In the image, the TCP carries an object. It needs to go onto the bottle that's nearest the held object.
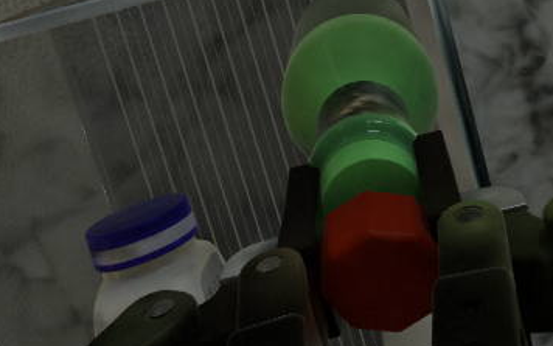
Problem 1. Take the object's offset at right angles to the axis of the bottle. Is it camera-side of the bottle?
No.
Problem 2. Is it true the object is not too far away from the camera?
No
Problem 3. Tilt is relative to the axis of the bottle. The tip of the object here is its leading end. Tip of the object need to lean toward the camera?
No
